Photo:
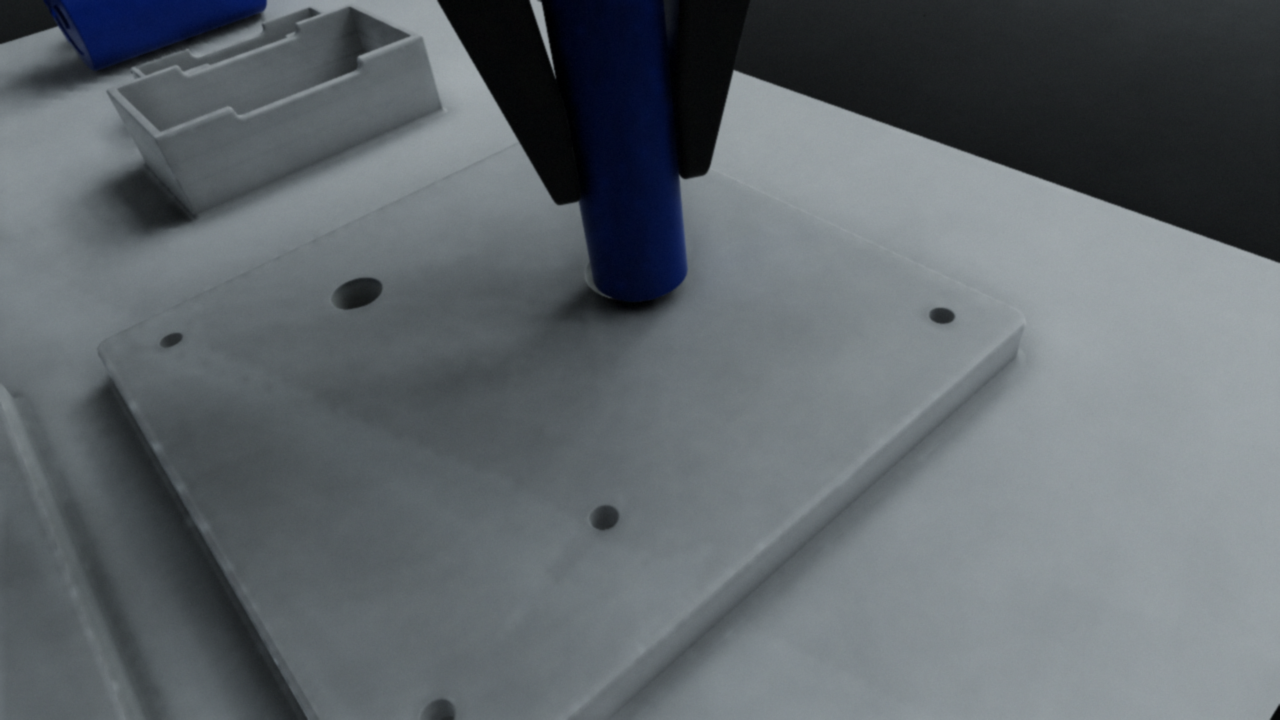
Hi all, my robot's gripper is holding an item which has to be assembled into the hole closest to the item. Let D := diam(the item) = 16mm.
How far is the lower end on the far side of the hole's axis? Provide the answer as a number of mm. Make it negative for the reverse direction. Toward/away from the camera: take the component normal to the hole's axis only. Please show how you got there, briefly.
Lower end at (640, 273), hole at (634, 268)
Gap along the axis ≈ 1.8 mm
Pushed straight in, it lands at (641, 282)
Its miss has a component of 14.8 px to the near side
Scale that way ≈ 3.48 px/mm
Offset = 14.8 / 3.48 = 4.3 mm
So: -4.3
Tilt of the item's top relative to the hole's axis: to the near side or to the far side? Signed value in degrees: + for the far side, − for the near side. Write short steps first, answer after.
If it were straight, the item would be seen about 54° from end-on
It's seen about 54° from end-on
Its top leans 54 - 54 = 0°
So: 0
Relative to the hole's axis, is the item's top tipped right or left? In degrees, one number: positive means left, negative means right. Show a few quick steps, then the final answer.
Lower end at (640, 273)
30 mm back along its center line: (617, 106)
If it were straight, that would be at (619, 107)
The difference has a component of 1.8 px left
At about 6.91 px/mm, that's 1.8 / 6.91 = 0.3 mm
Its top leans asin(0.3 / 30) = 1° that way, so its lower end points right
So: 1
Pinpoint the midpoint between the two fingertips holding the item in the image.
(635, 178)
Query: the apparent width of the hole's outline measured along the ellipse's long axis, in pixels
98 px
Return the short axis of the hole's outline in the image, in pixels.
58 px
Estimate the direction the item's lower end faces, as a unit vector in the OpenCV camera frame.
[0.11, 0.74, 0.66]
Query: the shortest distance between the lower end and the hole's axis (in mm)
4.4 mm
